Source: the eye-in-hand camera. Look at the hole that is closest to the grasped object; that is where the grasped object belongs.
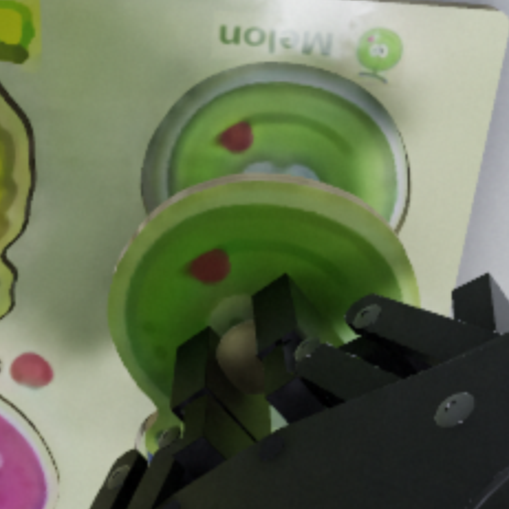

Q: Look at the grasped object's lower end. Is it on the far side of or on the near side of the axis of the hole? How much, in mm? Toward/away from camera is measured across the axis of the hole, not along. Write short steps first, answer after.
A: Leading end at (263, 341), hole at (275, 219)
Gap along the axis ≈ 35.1 mm
Pushed straight in, it lands at (256, 261)
Its miss has a component of 39.3 px to the far side
Scale that way ≈ 4.36 px/mm
Offset = 39.3 / 4.36 = 9.0 mm
=> 9.0 mm to the far side
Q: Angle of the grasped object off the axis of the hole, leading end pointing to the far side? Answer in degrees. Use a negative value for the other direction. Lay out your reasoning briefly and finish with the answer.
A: Leading end at (263, 341)
10 mm back along its center line: (266, 370)
If it were straight, that would be at (266, 370)
The difference has a component of 0.5 px to the far side
At about 5.02 px/mm, that's 0.5 / 5.02 = 0.1 mm
Its back end leans asin(0.1 / 10) = 1° that way, so its leading end points to the near side
=> -1
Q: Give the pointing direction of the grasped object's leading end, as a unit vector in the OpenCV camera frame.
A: [0.00, -0.48, 0.87]
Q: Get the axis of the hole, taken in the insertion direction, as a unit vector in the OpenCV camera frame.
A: [-0.01, -0.48, 0.88]
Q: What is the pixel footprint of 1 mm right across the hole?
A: 4.8
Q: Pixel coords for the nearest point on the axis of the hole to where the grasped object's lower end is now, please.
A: (286, 293)
